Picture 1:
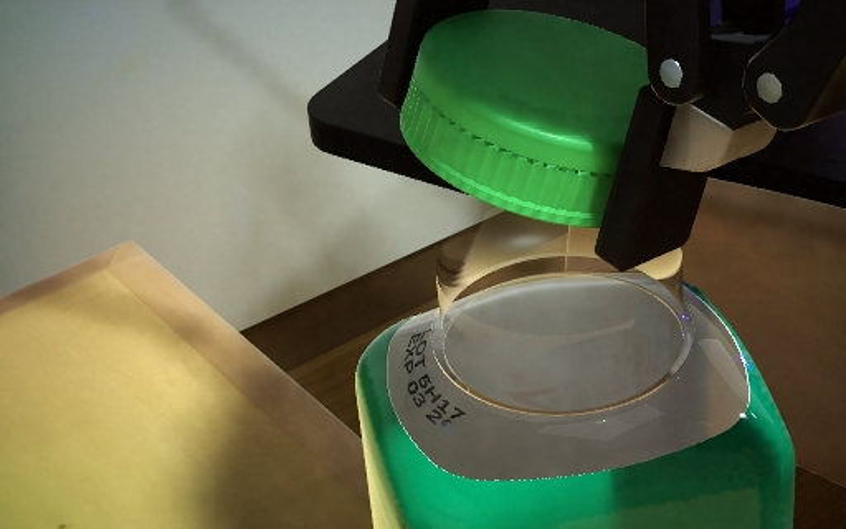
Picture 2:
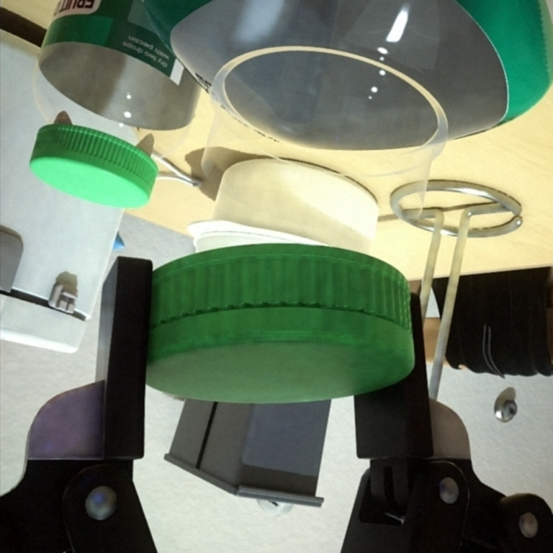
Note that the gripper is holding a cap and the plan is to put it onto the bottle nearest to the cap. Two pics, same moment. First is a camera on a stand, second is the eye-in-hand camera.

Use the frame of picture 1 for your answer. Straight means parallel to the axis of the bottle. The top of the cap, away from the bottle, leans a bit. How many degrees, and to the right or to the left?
17.1° to the right
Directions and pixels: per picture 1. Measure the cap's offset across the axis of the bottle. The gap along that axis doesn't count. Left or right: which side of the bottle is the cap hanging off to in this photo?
left
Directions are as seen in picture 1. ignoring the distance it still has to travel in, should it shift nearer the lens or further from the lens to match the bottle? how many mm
nearer the lens, 1 mm
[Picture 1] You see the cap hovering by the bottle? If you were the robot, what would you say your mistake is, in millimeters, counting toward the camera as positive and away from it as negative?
-1 mm
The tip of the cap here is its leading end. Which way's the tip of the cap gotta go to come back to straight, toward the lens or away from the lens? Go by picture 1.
Away
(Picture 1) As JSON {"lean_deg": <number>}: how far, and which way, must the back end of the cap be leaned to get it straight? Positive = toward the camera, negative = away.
{"lean_deg": 4.2}
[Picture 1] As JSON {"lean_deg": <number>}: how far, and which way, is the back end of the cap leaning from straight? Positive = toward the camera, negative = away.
{"lean_deg": -4.2}
